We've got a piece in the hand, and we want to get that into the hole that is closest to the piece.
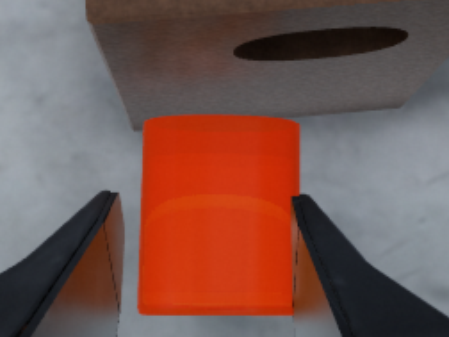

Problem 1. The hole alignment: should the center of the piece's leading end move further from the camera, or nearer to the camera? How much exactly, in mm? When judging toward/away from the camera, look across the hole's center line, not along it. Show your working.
Leading end at [222, 123], hole at [320, 44]
Gap along the axis ≈ 8.5 mm
Pushed straight in, it lands at [217, 74]
Its miss has a component of 18.8 px further from the camera
Scale that way ≈ 1.6 px/mm
Offset = 18.8 / 1.6 = 11.8 mm
Final answer: nearer, 11.8 mm

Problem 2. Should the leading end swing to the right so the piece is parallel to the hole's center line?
no
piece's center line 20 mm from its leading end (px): [219, 245]
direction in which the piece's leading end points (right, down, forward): [0.01, -0.96, 0.27]
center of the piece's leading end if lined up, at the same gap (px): [327, 97]
